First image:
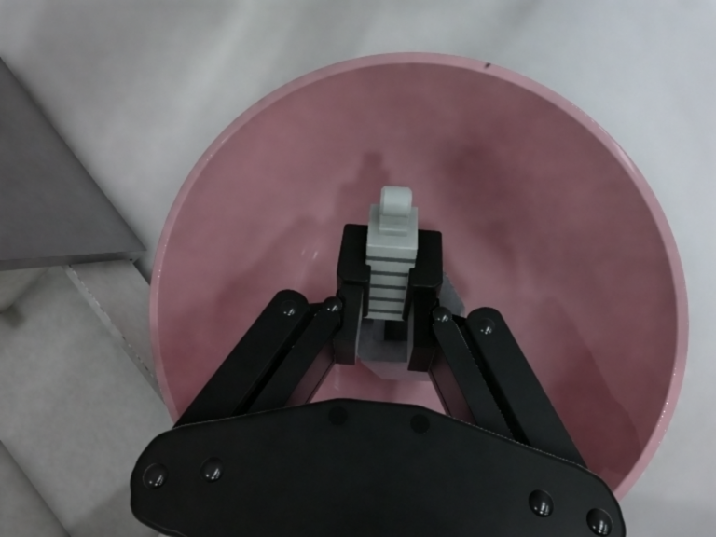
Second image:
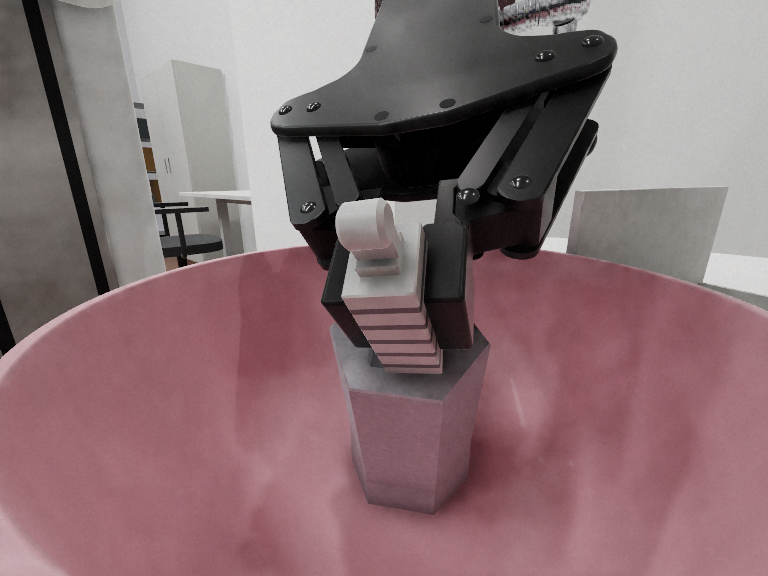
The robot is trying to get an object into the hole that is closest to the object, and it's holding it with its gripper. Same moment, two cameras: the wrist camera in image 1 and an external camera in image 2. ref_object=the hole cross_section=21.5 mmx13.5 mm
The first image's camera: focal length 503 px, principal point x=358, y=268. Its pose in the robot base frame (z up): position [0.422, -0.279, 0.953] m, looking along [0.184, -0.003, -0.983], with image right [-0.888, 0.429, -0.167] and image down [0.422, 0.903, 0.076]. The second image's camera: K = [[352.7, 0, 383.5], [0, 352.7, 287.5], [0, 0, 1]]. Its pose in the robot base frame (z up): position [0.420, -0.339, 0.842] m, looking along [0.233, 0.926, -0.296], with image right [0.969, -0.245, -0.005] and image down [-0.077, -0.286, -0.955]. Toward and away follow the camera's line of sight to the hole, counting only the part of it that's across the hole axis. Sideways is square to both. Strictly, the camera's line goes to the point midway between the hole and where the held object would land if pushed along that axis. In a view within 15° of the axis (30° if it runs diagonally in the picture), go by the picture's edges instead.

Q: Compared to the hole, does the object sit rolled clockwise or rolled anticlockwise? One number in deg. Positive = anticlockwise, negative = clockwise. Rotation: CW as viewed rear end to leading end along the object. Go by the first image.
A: 1
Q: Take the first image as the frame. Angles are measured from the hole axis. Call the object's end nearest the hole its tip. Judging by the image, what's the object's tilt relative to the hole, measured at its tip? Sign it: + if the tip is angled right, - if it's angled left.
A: -17°
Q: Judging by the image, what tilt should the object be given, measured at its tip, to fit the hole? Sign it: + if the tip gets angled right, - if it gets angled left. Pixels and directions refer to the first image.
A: 17°
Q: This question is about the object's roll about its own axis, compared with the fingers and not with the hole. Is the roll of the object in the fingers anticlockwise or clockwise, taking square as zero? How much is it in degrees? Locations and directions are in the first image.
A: Anticlockwise, 1 deg
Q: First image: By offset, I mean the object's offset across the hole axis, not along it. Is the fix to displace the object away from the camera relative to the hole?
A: No
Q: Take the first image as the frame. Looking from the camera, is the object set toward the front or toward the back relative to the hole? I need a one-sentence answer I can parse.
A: It is set toward the back.
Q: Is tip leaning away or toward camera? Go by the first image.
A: toward
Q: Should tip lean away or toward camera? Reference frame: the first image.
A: away
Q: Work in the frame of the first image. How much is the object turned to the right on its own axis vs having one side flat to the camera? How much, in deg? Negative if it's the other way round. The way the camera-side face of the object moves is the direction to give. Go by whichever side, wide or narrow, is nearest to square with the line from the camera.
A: 3
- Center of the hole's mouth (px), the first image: x=397, y=304
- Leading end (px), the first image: x=385, y=290
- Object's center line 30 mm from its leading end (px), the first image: x=393, y=219
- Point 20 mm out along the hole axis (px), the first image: x=388, y=285
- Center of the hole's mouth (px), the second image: x=406, y=334
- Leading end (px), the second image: x=416, y=330
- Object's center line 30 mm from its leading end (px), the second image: x=378, y=250
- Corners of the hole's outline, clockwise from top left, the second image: x=387, y=302, x=437, y=306, x=430, y=374, x=369, y=366
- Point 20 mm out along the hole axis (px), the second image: x=404, y=267
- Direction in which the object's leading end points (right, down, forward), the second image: [0.28, 0.51, 0.81]
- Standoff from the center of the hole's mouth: 4.9 mm
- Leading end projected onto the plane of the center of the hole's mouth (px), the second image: x=416, y=344
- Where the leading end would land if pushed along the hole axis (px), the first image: x=387, y=294
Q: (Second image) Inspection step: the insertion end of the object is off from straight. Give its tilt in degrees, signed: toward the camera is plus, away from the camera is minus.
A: -18°
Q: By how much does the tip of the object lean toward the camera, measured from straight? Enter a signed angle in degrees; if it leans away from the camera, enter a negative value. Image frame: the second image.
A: -18°
